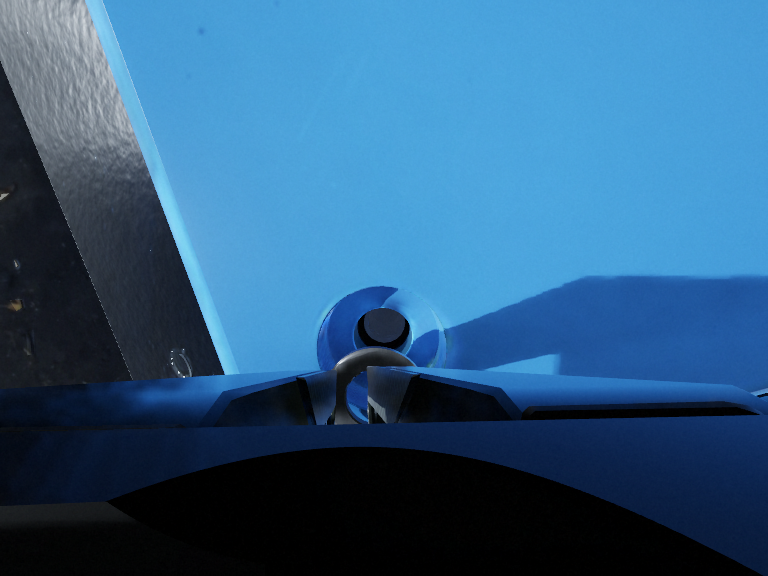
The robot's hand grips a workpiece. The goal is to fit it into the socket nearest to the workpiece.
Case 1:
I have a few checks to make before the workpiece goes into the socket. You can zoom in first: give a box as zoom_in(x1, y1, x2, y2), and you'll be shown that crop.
zoom_in(210, 240, 520, 550)
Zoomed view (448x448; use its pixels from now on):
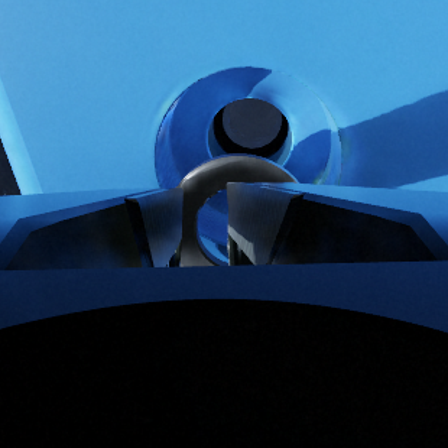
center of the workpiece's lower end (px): (239,224)
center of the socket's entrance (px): (248,159)
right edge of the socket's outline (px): (342,167)
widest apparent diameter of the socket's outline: 187 px
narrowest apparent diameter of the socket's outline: 179 px
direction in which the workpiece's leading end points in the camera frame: [0.03, -0.13, 0.99]
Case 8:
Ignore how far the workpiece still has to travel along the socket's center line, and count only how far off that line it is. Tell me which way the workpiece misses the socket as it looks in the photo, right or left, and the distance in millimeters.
Left, 0.7 millimeters
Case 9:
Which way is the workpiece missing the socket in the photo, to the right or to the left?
It's missing it to the left.
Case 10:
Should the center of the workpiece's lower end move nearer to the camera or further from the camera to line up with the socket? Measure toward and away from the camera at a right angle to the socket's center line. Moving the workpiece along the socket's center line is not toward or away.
nearer
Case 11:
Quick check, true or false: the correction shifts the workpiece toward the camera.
True
